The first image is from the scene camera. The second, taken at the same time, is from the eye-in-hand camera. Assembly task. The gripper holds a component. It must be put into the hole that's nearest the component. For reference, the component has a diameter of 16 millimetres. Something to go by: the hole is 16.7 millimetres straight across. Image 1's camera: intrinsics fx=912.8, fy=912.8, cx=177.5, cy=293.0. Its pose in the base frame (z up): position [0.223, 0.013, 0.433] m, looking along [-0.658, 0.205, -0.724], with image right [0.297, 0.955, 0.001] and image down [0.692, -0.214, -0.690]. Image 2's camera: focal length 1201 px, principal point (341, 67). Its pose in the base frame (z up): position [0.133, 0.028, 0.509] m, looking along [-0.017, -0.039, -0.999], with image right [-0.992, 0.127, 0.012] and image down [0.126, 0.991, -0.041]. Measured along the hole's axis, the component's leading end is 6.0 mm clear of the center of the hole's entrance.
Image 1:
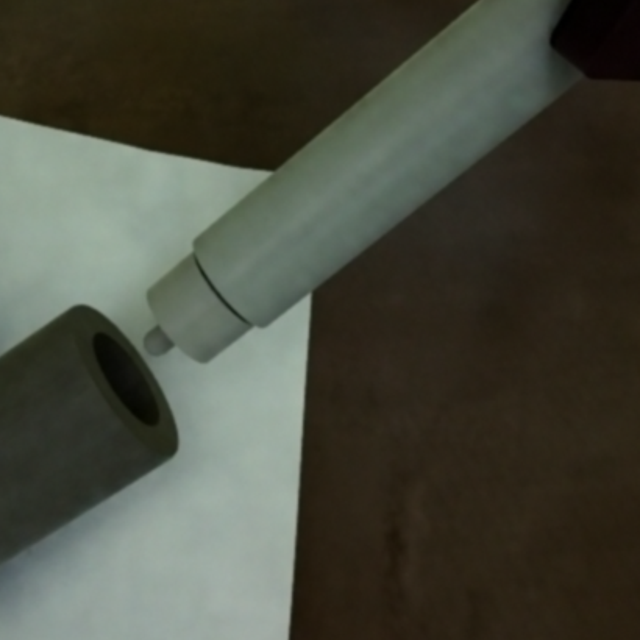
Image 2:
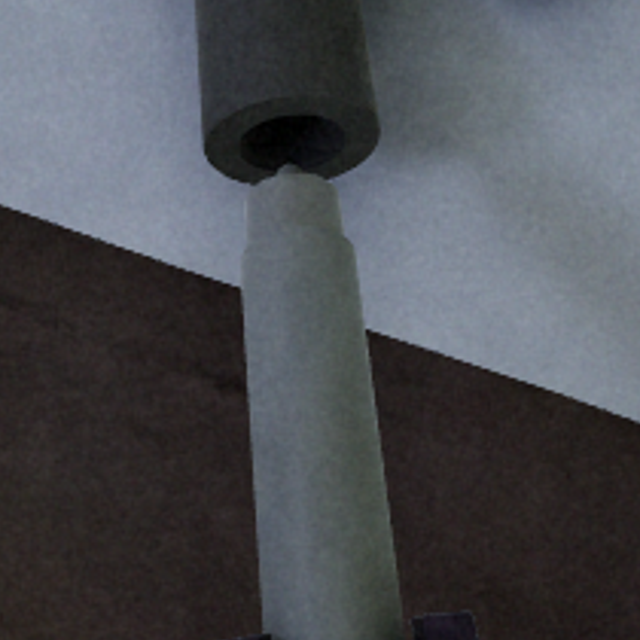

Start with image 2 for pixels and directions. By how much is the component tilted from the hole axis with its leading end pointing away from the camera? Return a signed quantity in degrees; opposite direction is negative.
8

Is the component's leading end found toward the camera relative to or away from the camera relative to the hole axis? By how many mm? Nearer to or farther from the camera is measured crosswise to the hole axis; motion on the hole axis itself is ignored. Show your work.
Image 2: leading end at (289, 166), hole at (292, 144)
Image 1: leading end at (146, 350), hole at (126, 378)
Let g be the gap along the axis, d the offset away from image 2's camera, and s the offset to the right in image 2
s ≈ -0.9 mm
In image 2 it looks 3.2 mm out along the axis: 0.86 g + 0.51 d = 3.2
In image 1 it looks -1.8 mm across the axis (down is positive): 0.67 d - 0.75 s = -1.8
Solving: g = 5.9 mm, d = -3.7 mm
So: Toward, 3.7 mm

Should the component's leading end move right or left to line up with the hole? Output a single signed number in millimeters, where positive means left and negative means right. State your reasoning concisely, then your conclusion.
Leading end at (289, 166), hole at (292, 144)
Gap along the axis ≈ 6.0 mm
Pushed straight in, it lands at (285, 132)
Its miss has a component of 5.7 px left
Scale that way ≈ 6.62 px/mm
Offset = 5.7 / 6.62 = 0.9 mm
So: -0.9
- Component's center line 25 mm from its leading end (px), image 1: (278, 244)
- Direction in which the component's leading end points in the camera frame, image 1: [-0.74, 0.60, 0.31]
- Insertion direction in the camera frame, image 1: [-0.81, 0.55, 0.21]
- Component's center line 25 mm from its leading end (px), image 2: (302, 315)
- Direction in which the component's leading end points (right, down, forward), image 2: [-0.10, -0.74, 0.67]
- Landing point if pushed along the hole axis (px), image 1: (114, 372)

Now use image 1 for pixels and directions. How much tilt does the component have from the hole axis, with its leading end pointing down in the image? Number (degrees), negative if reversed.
5
